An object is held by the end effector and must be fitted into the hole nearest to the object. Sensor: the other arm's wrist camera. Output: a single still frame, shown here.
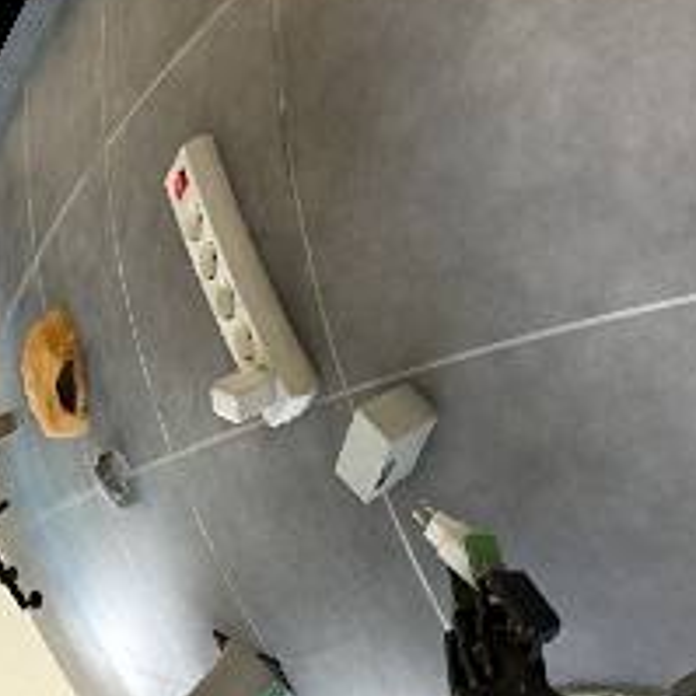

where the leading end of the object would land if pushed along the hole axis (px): [386, 476]
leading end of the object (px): [416, 505]
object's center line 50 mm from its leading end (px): [463, 551]
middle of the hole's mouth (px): [384, 475]
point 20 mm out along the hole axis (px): [402, 493]
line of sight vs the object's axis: 77.4°
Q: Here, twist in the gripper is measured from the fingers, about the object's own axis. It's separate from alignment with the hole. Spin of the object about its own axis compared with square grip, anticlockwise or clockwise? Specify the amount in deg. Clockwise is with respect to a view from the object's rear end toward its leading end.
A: Can't tell exactly from this view: probably between 14.0° clockwise and 26.0° anticlockwise. A closer look or another angle would help.
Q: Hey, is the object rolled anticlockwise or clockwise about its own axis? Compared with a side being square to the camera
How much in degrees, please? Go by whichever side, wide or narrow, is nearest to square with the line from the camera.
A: Unclear from this view: probably between 66.0° clockwise and 26.0° clockwise. A closer look or another angle would help.
